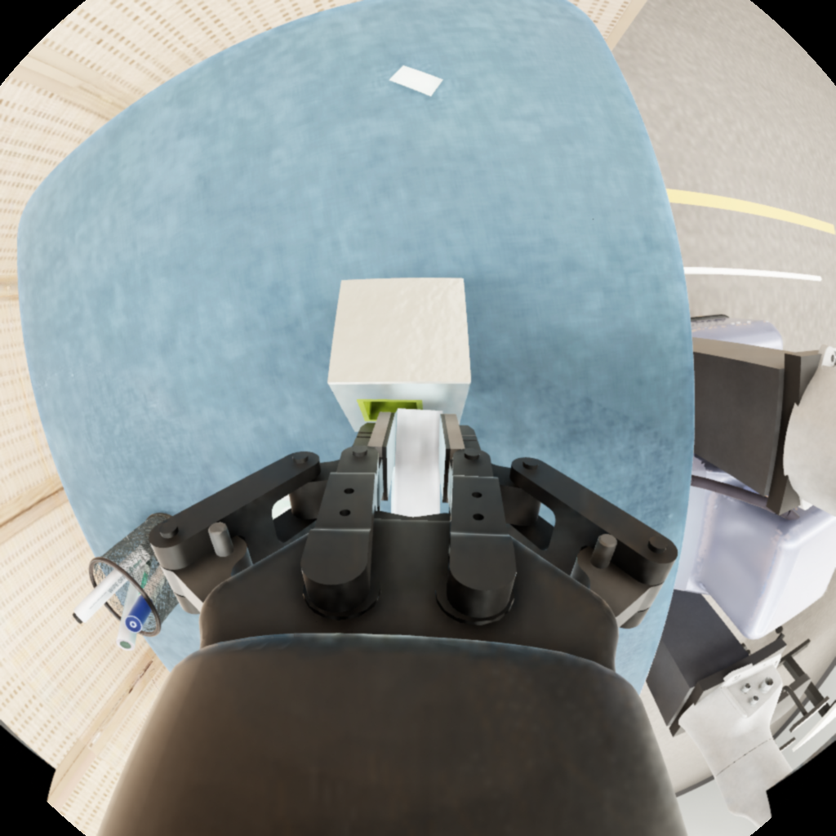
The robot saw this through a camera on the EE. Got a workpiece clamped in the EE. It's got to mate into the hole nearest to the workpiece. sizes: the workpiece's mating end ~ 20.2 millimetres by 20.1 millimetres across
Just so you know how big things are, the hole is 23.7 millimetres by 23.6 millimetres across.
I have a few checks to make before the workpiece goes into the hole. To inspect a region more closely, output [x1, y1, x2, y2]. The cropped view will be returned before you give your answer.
[320, 370, 500, 550]
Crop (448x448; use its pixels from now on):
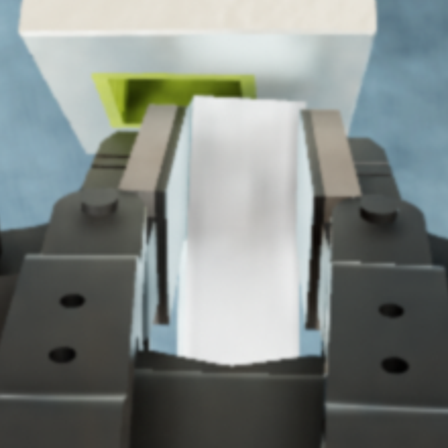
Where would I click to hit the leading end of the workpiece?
(242, 110)
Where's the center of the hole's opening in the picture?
(178, 103)
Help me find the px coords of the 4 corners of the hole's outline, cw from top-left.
(105, 78), (241, 78), (243, 124), (123, 124)
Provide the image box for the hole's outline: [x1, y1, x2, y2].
[105, 78, 243, 124]
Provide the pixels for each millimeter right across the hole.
5.4
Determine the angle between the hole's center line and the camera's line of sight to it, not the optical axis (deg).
69
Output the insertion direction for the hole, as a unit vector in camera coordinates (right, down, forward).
[0.00, -0.94, 0.34]
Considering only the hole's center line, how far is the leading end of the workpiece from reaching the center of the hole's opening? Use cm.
0.22 cm
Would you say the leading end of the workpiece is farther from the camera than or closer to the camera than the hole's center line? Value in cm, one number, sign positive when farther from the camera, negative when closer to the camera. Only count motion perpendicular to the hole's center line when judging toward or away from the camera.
-0.24
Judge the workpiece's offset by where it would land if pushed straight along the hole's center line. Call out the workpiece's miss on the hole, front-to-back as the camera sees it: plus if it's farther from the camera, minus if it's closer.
-2.4 mm
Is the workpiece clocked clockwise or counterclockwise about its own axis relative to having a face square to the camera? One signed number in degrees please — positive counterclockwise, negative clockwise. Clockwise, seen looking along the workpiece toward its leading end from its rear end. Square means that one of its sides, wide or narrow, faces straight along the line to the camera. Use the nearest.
-8
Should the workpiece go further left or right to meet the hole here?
left
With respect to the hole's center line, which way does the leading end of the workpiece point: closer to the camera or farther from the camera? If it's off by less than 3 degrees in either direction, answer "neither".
neither
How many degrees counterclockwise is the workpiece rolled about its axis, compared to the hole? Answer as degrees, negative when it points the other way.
-9
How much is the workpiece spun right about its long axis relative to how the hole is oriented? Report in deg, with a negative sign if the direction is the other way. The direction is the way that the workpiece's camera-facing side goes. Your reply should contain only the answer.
9
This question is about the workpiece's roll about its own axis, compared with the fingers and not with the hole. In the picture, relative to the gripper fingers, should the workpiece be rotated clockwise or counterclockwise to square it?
It should be rotated counterclockwise.
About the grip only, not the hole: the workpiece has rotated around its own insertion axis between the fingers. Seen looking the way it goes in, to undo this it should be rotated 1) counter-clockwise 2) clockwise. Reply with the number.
1
